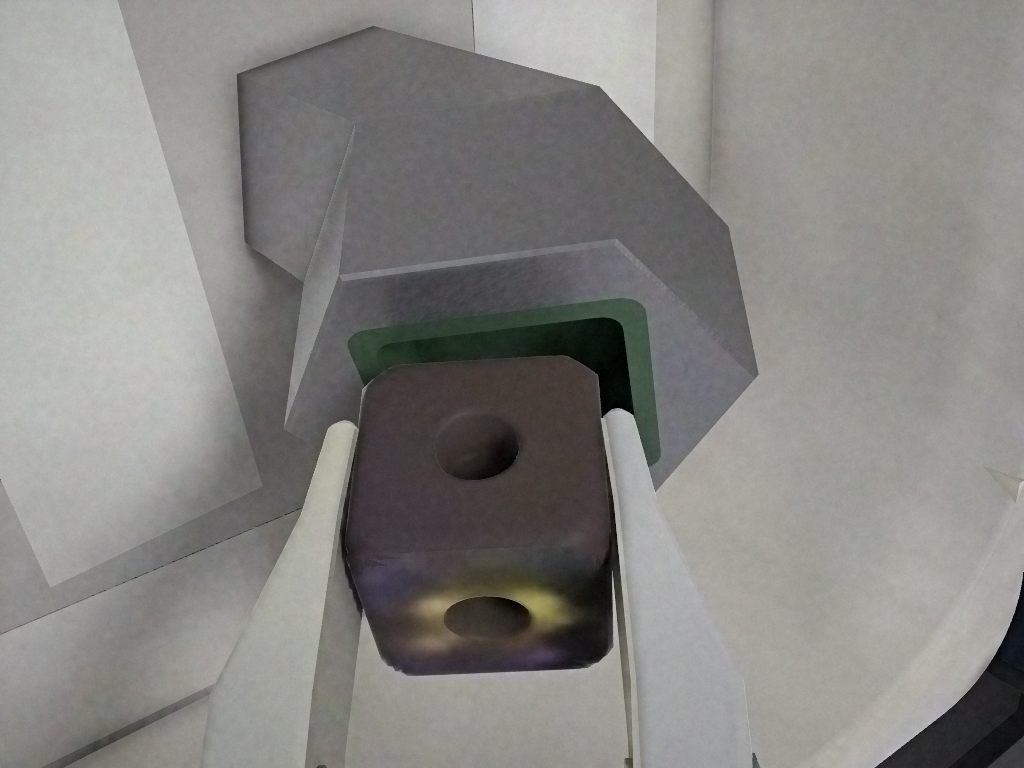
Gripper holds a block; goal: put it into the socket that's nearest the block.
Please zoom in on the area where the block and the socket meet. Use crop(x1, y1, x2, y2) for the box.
crop(170, 190, 730, 750)
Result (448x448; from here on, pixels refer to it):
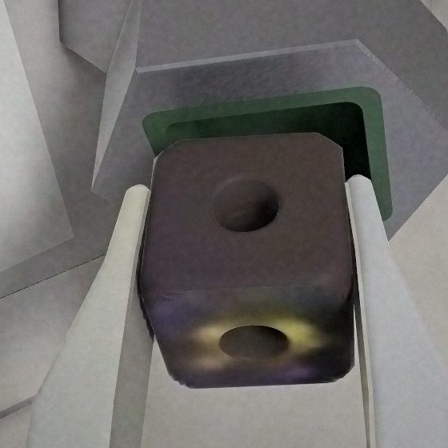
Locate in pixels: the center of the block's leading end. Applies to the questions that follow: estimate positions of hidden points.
(255, 189)
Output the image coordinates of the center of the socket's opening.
(276, 172)
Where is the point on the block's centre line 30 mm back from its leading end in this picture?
(254, 322)
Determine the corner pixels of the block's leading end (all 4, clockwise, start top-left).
(155, 135), (339, 125), (342, 235), (184, 244)
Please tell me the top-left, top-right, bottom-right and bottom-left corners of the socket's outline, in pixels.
(161, 124), (361, 99), (375, 213), (206, 232)
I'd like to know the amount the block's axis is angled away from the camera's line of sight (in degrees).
50.2°
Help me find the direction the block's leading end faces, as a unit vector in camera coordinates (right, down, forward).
[-0.01, -0.74, 0.67]
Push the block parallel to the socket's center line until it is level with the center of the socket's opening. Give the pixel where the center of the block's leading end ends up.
(255, 162)
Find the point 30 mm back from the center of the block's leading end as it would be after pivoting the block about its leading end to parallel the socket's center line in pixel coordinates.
(256, 328)
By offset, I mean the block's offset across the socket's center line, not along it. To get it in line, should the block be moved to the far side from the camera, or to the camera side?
To the far side from the camera, 3.3 mm.
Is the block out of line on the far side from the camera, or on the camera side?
On the camera side, 3.3 mm.
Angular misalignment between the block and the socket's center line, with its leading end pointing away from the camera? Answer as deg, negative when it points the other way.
3.9
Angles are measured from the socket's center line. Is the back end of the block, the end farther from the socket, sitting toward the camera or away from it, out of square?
Toward the camera
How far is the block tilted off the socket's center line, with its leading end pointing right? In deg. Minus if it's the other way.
0.7
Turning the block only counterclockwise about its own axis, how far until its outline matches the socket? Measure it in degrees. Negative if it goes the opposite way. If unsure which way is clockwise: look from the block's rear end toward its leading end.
4.9
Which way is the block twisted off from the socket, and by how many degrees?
Clockwise, 4.9°
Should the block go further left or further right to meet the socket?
right
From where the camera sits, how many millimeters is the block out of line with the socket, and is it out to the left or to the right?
4.2 mm, to the left
